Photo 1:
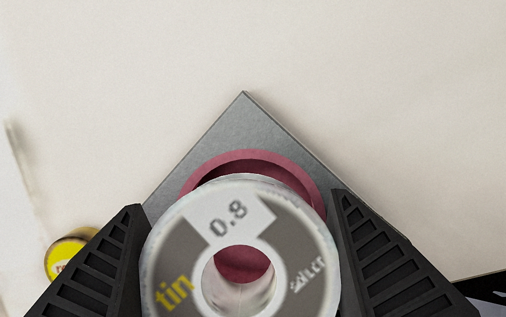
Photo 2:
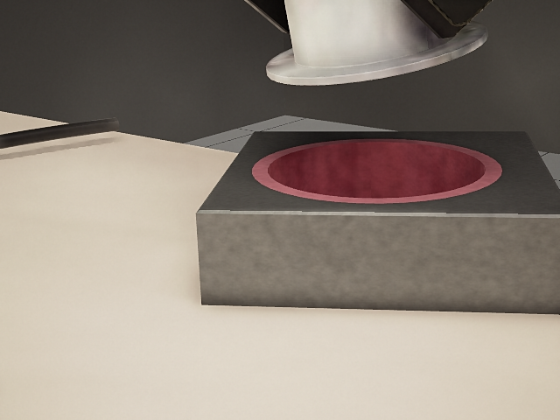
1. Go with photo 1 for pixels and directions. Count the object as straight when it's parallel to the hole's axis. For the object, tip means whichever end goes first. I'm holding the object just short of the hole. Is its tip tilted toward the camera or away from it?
Away from the camera.

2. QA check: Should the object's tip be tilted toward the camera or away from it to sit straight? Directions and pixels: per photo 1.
The tip should be tilted 9.3° toward the camera.

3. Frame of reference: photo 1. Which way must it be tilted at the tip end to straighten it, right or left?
right

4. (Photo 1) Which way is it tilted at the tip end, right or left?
left

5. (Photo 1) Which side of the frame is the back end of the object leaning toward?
Right
